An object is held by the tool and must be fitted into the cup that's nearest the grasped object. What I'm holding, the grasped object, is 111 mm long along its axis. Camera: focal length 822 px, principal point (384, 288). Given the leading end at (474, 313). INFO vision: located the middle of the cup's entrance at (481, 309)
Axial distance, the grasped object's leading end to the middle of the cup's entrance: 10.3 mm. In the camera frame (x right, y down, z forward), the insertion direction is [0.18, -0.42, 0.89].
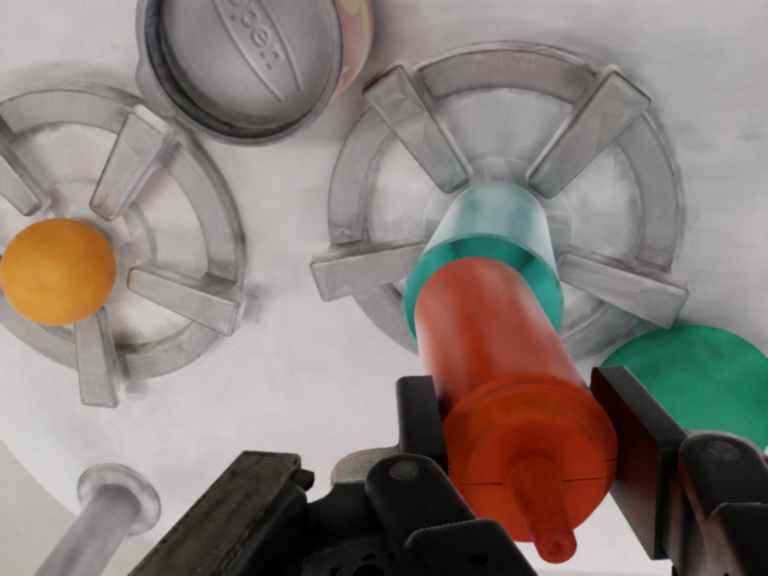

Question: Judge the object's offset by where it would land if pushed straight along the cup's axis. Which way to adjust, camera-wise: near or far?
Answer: Far.
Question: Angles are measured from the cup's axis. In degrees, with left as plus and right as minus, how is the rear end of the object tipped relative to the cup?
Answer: -10.0°
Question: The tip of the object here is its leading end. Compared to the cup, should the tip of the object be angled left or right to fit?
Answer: Right.
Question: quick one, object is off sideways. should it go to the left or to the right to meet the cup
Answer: to the right
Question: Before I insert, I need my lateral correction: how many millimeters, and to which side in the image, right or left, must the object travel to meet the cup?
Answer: 1.8 mm, right
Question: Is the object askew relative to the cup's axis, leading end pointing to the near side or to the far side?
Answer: Far side
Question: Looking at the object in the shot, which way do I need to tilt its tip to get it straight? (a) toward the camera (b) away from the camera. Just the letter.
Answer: a
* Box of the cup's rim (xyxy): [406, 237, 560, 375]
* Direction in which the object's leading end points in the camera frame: [-0.01, -0.30, 0.95]
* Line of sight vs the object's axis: 20.3 degrees
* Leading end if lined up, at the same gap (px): (479, 324)
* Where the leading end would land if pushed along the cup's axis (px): (477, 298)
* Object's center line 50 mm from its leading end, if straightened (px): (456, 410)
